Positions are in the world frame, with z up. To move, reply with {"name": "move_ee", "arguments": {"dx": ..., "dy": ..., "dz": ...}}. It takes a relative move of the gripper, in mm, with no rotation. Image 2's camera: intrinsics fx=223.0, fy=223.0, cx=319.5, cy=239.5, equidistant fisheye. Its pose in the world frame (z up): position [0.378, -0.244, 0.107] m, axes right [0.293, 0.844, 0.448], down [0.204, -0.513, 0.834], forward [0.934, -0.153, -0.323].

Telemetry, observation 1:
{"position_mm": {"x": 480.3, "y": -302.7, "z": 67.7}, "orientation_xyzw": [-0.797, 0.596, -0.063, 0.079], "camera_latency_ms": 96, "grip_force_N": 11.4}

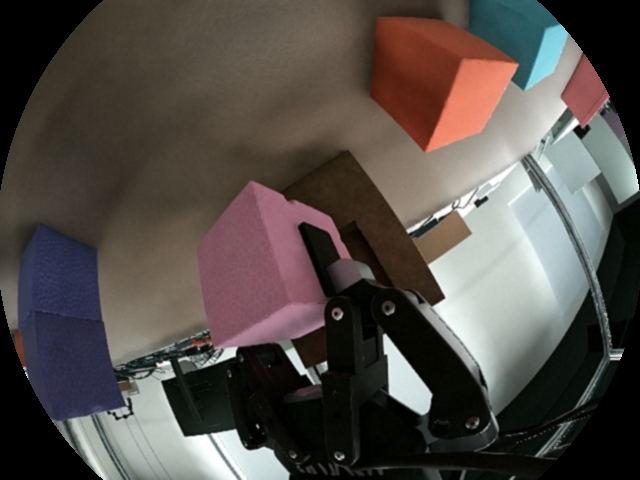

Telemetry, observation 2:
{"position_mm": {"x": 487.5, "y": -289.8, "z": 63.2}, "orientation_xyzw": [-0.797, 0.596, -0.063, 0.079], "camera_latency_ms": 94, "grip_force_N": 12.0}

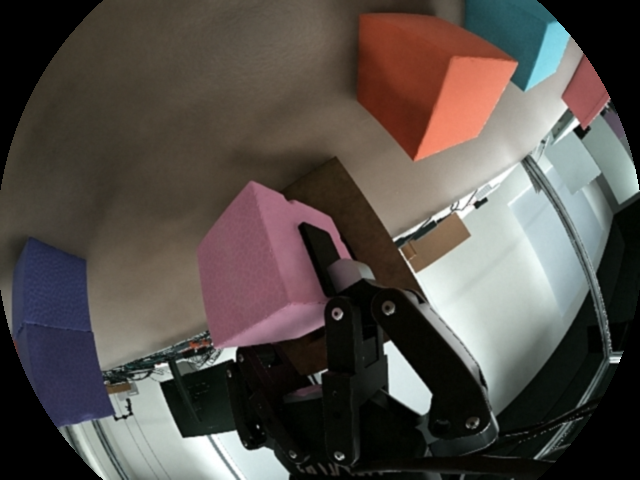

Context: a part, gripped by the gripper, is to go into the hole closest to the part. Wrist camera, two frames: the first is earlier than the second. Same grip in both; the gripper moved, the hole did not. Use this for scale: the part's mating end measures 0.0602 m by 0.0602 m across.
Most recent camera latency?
94 ms
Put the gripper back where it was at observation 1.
{"name": "move_ee", "arguments": {"dx": -7.2, "dy": -12.9, "dz": 4.5}}
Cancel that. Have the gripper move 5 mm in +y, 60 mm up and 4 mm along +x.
{"name": "move_ee", "arguments": {"dx": 4.0, "dy": 5.0, "dz": 60.0}}
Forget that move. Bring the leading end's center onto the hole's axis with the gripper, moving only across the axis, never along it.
{"name": "move_ee", "arguments": {"dx": 0.0, "dy": -0.7, "dz": 7.5}}
